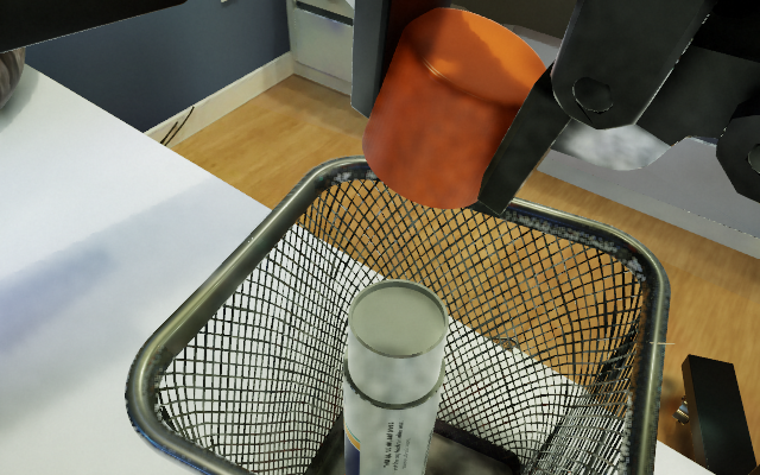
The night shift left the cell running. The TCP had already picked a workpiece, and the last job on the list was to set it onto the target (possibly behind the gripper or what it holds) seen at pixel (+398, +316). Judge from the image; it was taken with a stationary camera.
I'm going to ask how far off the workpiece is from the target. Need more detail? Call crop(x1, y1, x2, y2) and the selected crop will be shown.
crop(220, 0, 670, 450)
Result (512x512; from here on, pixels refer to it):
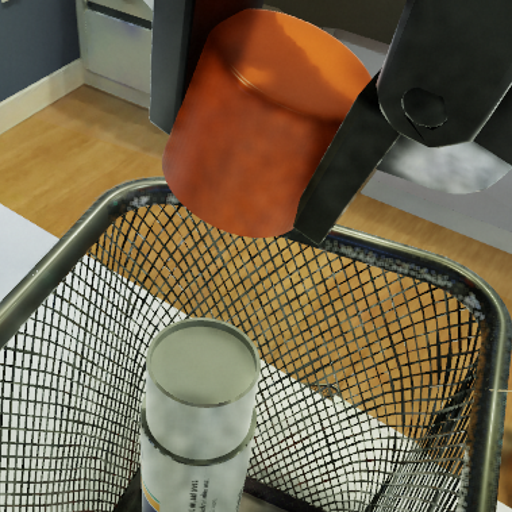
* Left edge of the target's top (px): (146, 353)
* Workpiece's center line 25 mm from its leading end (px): (296, 60)

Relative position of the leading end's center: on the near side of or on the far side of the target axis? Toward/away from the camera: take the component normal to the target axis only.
Far side

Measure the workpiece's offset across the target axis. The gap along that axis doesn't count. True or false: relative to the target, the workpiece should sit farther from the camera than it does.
False
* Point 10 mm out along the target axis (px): (206, 327)
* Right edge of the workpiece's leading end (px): (305, 202)

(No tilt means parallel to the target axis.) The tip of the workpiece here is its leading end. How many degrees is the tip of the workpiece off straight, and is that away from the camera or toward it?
6.8°, away from the camera

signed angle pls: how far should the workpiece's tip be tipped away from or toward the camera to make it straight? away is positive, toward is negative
-6.8°
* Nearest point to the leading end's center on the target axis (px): (216, 212)
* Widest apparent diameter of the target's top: 115 px
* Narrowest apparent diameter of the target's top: 89 px

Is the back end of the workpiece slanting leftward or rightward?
It slants rightward.
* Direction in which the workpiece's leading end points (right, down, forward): [-0.30, 0.60, 0.75]
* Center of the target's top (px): (203, 359)
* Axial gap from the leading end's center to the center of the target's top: 39 mm
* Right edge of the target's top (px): (260, 365)
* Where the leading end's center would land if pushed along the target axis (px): (219, 324)
